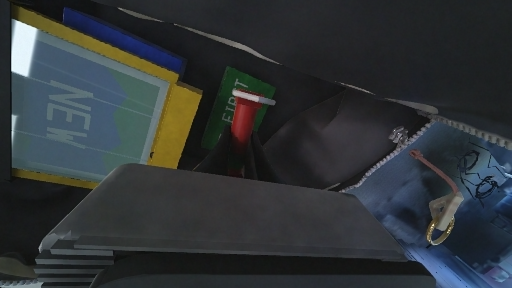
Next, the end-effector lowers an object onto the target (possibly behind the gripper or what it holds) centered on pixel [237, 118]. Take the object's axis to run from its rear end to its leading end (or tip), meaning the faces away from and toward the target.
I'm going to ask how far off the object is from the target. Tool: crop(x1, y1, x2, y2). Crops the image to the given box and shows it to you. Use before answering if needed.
crop(170, 40, 340, 210)
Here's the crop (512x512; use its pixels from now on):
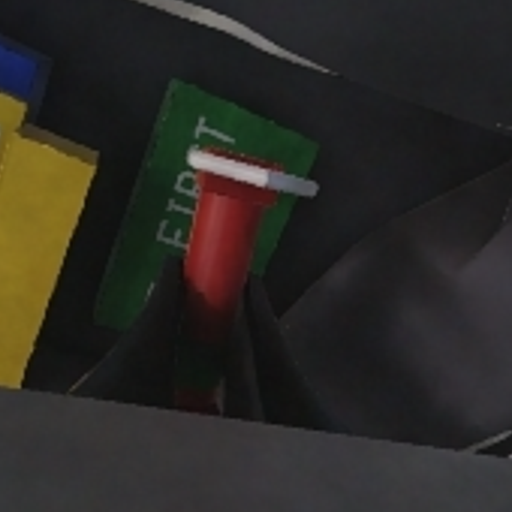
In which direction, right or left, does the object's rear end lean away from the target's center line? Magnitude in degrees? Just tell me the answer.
0.0°
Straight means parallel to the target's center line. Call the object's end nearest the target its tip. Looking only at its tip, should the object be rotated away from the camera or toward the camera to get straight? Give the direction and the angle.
Toward the camera, 8.7°
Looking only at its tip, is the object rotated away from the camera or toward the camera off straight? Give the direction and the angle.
Away from the camera, 8.7°
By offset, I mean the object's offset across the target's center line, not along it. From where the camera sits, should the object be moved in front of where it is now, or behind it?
in front
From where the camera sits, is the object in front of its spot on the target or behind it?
behind
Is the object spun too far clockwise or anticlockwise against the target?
anticlockwise
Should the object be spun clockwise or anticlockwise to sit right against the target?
clockwise
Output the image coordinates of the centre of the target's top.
(204, 236)
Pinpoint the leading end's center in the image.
(205, 290)
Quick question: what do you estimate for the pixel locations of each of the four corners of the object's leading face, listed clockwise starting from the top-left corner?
(202, 145), (270, 163), (207, 413), (146, 405)
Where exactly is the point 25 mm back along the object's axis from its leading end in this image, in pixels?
(212, 312)
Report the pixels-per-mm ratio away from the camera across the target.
2.4
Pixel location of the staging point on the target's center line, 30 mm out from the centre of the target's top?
(217, 263)
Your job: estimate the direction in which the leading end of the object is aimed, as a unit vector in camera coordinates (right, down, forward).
[-0.18, -0.30, 0.94]
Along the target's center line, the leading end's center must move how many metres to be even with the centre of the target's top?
Can't tell exactly from this far: about 0.0290 to 0.0510 m. A closer look would settle it.
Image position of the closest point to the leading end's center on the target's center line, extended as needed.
(220, 270)
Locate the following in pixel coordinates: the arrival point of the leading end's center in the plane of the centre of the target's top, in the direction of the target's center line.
(192, 253)
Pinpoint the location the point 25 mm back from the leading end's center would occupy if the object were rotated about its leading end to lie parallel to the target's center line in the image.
(217, 323)
